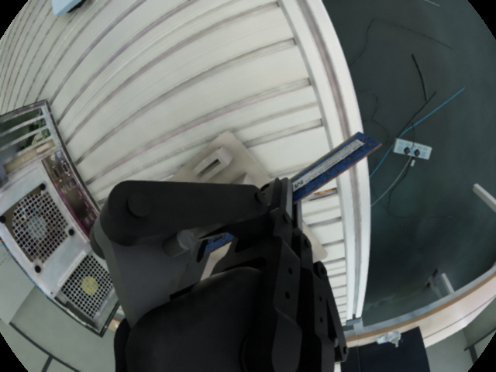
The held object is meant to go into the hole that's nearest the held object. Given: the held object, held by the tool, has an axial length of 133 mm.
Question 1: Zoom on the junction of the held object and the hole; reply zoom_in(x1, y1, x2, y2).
zoom_in(120, 120, 370, 370)
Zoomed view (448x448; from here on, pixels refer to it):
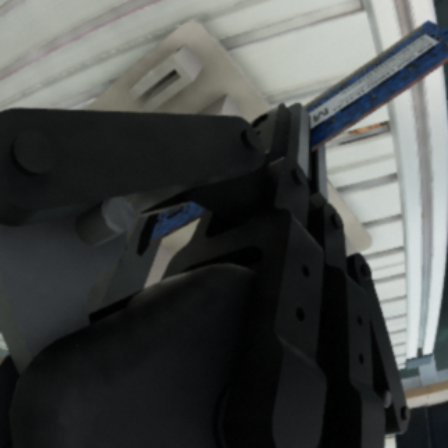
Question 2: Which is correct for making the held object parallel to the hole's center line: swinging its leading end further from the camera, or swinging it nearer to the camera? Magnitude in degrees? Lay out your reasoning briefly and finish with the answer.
If it were straight, the held object would be seen about 48° from end-on
It's seen about 52° from end-on
Its back end leans 52 - 48 = 4° further from the camera, so its leading end points nearer to the camera
Final answer: 4° further
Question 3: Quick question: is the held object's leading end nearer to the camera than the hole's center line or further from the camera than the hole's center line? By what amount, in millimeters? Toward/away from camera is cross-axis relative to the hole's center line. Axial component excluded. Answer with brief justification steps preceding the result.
Leading end at (158, 218), hole at (149, 228)
Gap along the axis ≈ 19.9 mm
Pushed straight in, it lands at (130, 232)
Its miss has a component of 18.7 px nearer to the camera
Scale that way ≈ 1.46 px/mm
Offset = 18.7 / 1.46 = 12.8 mm
Final answer: 12.8 mm nearer
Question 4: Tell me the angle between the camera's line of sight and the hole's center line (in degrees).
46
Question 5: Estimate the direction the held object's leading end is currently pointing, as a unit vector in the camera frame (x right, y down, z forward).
[-0.77, 0.54, 0.34]
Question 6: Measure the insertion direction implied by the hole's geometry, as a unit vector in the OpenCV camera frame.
[-0.78, 0.49, 0.40]
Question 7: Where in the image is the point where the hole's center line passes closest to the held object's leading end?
(177, 215)
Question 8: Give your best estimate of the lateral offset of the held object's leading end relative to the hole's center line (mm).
13.0
